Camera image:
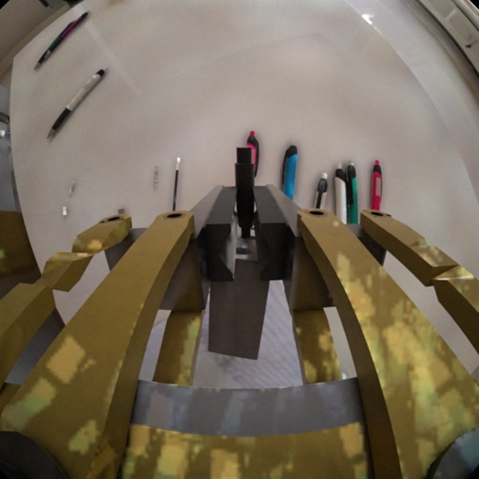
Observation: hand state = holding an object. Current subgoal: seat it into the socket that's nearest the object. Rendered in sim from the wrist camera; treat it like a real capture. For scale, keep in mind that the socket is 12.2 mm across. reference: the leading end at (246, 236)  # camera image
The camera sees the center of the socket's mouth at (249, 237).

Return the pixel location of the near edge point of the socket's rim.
(249, 239)
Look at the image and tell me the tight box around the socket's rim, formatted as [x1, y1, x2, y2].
[239, 235, 259, 240]
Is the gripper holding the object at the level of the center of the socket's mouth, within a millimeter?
yes
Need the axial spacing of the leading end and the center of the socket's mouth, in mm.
0.8
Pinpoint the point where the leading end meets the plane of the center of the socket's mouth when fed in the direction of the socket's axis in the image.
(245, 237)
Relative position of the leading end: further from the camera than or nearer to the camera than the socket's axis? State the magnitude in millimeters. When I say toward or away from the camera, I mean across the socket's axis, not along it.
Hard to tell from this view: somewhere between 12.0 mm nearer and 0.0 mm. I'd look again from closer, or from another side.
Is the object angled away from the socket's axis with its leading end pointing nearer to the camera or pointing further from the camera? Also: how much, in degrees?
13 degrees further
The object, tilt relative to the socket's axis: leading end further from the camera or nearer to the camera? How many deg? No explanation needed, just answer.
13 degrees further
